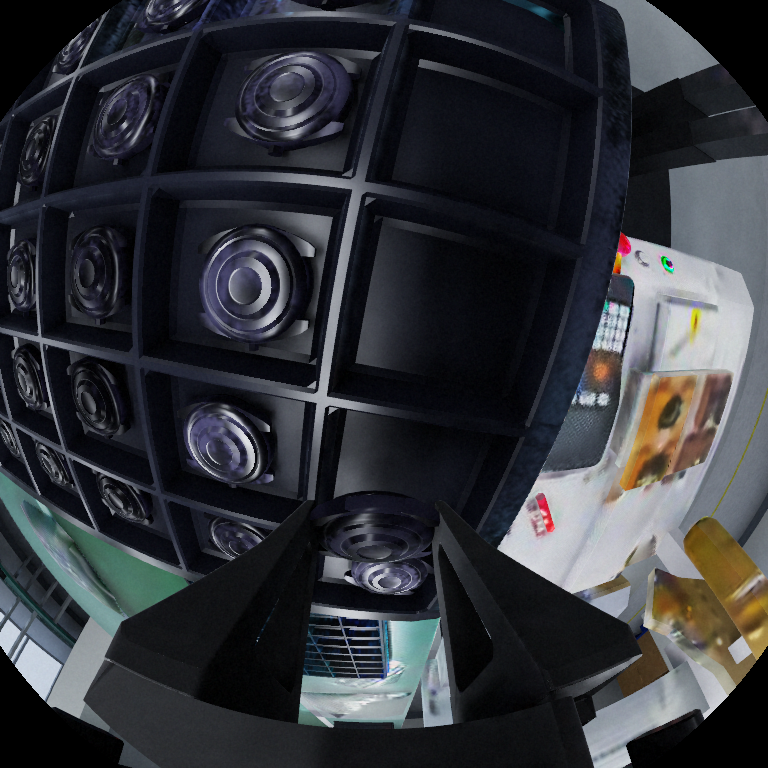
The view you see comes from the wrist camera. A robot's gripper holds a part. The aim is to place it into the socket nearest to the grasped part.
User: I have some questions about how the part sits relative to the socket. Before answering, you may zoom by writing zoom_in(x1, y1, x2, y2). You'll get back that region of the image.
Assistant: zoom_in(160, 260, 630, 730)
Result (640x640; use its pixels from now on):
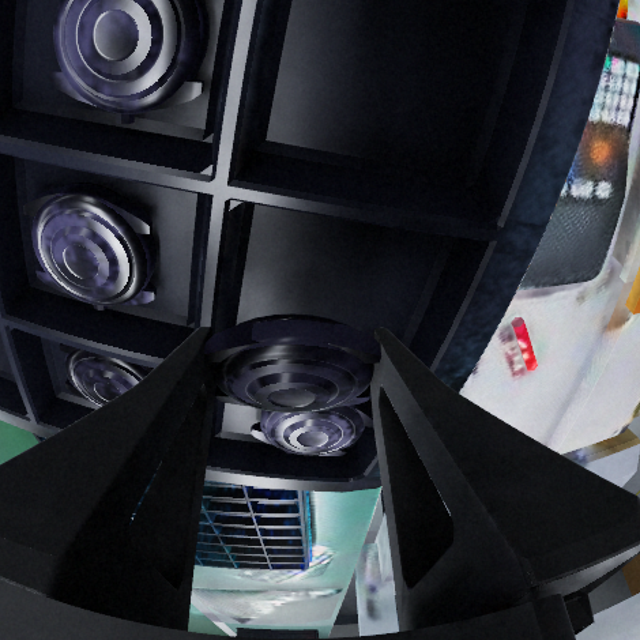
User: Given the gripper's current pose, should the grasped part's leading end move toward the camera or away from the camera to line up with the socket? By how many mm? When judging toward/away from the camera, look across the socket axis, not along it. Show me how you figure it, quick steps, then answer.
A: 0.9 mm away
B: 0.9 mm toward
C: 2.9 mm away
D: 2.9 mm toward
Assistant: Leading end at (292, 353), socket at (341, 319)
Gap along the axis ≈ 9.4 mm
Pushed straight in, it lands at (293, 329)
Its miss has a component of 7.8 px away from the camera
Scale that way ≈ 2.7 px/mm
Offset = 7.8 / 2.7 = 2.9 mm
So: D
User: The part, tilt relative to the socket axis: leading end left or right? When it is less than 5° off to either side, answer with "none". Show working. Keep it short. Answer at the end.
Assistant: Leading end at (292, 353)
10 mm back along its center line: (292, 388)
If it were straight, that would be at (292, 383)
The difference has a component of 0.4 px left
At about 4.18 px/mm, that's 0.4 / 4.18 = 0.1 mm
Its rear end leans asin(0.1 / 10) = 1° that way, so its leading end points right
So: none
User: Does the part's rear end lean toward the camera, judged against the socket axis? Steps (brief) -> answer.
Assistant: If it were straight, the part would be seen about 46° from end-on
It's seen about 61° from end-on
Its rear end leans 61 - 46 = 15° away from the camera, so its leading end points toward the camera
So: no
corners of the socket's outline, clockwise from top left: (226, 198), (495, 241), (419, 395), (207, 372)
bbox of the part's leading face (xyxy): [215, 310, 370, 386]
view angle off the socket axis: 42°
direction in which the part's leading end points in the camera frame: [-0.01, -0.59, 0.80]
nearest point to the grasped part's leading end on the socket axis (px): (344, 343)
